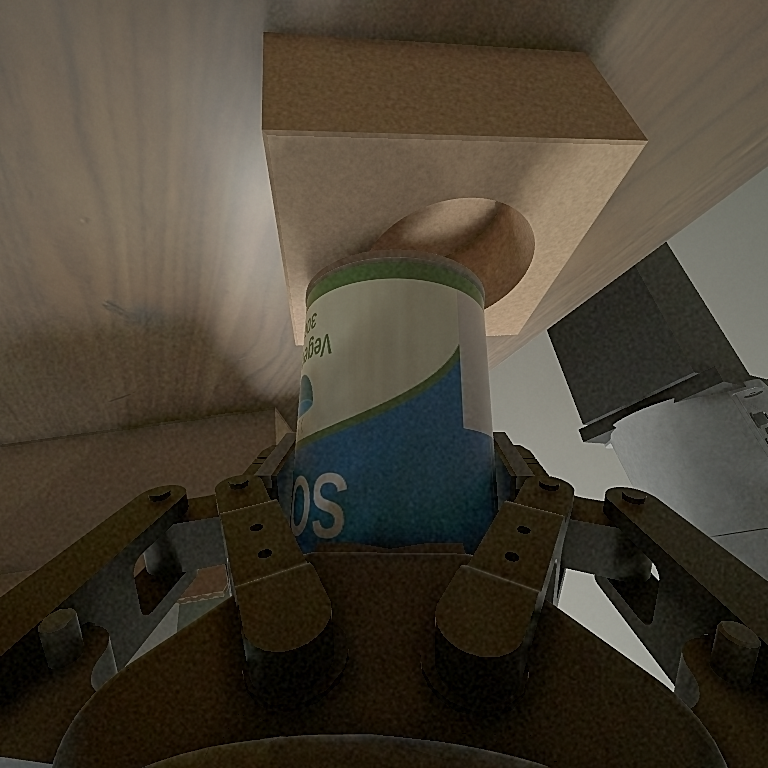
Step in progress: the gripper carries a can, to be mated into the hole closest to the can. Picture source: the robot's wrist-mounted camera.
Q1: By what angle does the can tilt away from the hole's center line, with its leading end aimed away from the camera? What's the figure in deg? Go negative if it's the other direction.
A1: -8
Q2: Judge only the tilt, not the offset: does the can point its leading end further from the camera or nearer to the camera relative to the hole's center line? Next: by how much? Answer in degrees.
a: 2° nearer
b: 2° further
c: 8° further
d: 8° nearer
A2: d
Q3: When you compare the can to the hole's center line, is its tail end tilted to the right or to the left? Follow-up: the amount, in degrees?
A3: left, 10°
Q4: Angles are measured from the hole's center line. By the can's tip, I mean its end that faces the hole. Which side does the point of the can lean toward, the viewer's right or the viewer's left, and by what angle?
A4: The viewer's right, 10°
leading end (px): (394, 303)
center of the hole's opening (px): (447, 272)
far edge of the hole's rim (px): (453, 321)
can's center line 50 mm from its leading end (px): (394, 434)
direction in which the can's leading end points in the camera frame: [0.01, -0.95, 0.31]
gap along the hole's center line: 11 mm
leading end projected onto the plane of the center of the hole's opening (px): (390, 280)
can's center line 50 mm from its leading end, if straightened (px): (416, 425)
